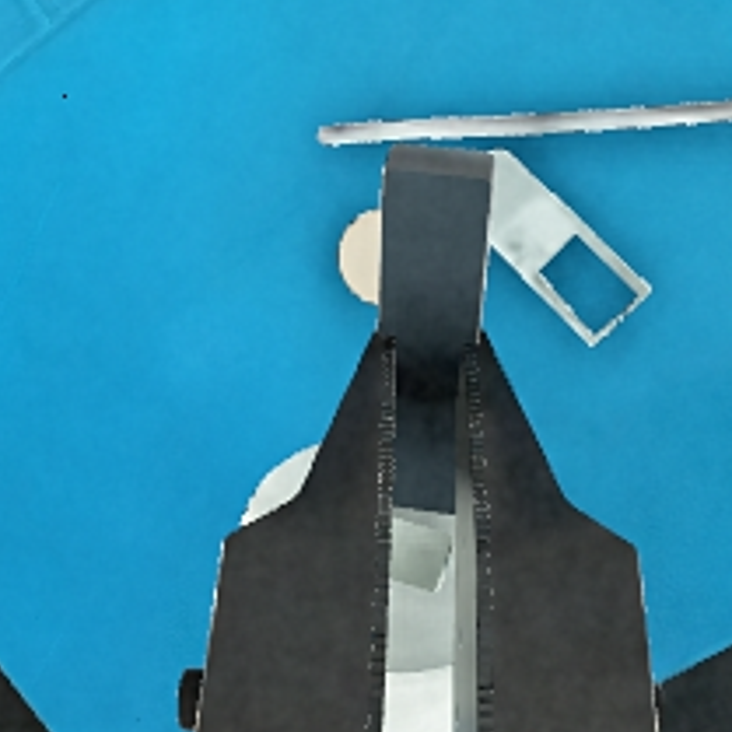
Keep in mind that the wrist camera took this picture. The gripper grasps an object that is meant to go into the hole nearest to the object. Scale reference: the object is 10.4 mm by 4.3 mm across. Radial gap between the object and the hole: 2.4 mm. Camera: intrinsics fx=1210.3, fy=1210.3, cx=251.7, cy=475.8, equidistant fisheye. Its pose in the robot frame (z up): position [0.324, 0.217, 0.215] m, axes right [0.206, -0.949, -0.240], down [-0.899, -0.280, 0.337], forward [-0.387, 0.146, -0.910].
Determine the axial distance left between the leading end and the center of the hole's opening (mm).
6.0 mm

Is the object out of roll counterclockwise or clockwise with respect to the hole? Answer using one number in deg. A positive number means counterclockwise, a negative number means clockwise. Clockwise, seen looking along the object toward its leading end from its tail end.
4

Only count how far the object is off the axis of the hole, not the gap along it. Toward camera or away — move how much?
3.6 mm toward the camera.

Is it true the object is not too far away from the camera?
No

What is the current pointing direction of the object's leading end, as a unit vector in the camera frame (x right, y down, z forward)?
[0.06, 0.61, 0.79]

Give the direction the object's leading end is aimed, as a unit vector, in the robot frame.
[-0.84, -0.12, -0.53]

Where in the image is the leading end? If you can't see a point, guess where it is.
(417, 497)

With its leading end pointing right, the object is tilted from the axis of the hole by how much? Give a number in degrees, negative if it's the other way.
7

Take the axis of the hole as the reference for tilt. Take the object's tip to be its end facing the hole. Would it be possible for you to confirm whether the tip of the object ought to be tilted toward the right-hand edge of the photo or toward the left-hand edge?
It ought to be tilted toward the left-hand edge.

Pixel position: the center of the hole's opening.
(387, 546)

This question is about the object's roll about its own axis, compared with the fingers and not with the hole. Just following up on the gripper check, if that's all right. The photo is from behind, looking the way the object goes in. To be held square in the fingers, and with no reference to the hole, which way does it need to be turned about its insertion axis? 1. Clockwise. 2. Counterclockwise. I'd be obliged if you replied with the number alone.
2

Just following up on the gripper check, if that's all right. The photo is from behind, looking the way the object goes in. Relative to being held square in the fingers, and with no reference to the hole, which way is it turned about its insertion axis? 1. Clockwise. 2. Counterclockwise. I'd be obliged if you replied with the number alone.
1

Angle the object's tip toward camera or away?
toward

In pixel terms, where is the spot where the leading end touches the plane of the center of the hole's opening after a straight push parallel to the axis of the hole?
(408, 527)
